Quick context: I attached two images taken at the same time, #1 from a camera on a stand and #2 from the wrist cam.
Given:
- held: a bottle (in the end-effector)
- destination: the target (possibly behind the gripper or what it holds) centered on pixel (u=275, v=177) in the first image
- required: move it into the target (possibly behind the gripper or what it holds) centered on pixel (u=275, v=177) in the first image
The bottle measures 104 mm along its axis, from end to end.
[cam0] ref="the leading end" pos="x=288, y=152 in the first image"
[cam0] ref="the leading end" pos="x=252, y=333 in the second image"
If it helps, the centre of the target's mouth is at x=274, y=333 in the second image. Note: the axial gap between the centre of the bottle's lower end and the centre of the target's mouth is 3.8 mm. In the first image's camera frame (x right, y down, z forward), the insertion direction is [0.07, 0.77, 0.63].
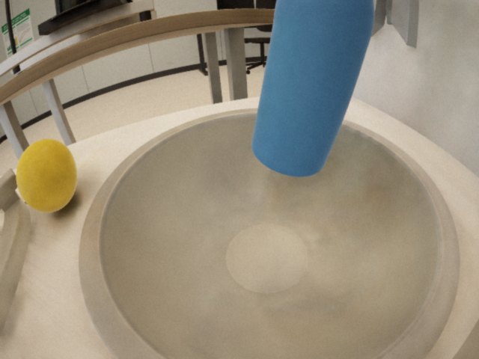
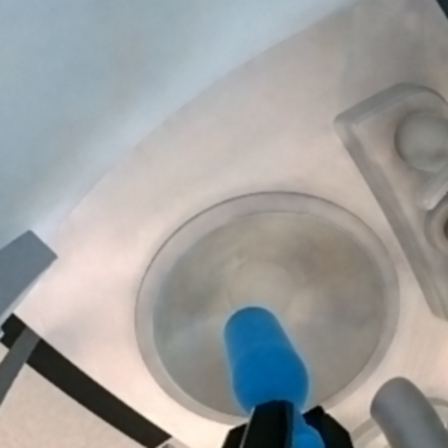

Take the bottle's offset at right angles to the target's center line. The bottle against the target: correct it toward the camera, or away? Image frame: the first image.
toward the camera
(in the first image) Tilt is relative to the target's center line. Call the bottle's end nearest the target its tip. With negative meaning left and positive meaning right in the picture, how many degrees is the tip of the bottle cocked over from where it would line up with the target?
-11°
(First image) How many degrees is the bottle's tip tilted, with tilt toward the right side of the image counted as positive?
-11°
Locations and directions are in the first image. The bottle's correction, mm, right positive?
-4.6 mm
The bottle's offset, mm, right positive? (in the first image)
4.6 mm
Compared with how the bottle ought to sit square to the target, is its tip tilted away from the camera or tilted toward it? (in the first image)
Away from the camera
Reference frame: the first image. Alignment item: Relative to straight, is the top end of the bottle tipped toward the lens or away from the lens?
The top end is tipped 3° toward the lens.
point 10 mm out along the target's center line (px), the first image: x=276, y=155
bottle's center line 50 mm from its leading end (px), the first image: x=320, y=32
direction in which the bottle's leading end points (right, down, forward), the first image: [-0.11, 0.71, 0.69]
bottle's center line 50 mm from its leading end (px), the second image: x=267, y=374
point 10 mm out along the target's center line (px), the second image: x=277, y=342
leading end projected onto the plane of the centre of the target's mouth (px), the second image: x=251, y=330
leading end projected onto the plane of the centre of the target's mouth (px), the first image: x=287, y=159
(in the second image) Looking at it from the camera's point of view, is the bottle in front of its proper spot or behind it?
front
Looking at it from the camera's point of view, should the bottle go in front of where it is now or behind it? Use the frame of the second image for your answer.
behind
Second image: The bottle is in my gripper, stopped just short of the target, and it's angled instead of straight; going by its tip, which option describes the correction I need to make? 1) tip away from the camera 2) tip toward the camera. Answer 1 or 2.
2
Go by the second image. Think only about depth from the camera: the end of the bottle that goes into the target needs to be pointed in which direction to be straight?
Toward the camera
